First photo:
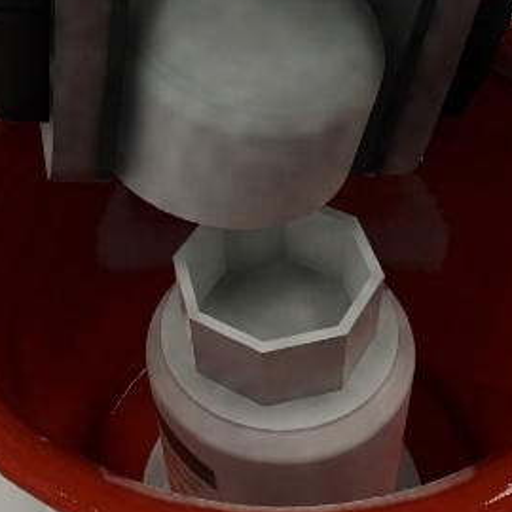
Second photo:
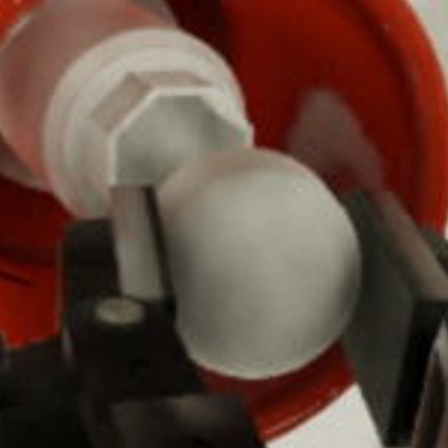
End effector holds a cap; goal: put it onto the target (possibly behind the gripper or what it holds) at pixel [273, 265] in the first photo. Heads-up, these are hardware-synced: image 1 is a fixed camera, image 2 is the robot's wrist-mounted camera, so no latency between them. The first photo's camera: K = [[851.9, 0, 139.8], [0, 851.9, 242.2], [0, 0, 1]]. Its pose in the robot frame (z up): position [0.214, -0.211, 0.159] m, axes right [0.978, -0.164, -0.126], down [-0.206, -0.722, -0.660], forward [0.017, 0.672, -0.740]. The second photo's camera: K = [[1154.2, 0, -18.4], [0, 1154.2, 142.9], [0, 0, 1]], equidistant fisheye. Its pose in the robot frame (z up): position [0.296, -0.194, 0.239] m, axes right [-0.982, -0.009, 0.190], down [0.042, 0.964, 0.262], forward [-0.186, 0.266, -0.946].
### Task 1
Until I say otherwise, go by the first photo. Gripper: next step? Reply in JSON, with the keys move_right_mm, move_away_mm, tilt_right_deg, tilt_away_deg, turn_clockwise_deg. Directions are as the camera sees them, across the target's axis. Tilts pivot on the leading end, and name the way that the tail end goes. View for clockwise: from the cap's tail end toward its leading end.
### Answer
{"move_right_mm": 5.5, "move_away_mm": -8.3, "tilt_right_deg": -15, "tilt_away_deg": 6, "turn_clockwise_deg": 0}
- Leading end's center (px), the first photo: (221, 119)
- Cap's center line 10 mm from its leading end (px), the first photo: (241, 56)
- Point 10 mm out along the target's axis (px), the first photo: (272, 211)
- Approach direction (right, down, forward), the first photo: [0.13, 0.66, 0.74]
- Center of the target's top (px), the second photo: (182, 163)
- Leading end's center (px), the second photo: (242, 254)
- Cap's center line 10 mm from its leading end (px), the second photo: (254, 269)
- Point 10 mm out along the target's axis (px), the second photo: (205, 181)
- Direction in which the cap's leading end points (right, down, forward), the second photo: [0.05, -0.11, 0.99]
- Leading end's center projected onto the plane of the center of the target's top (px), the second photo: (199, 217)
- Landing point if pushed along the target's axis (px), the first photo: (229, 219)
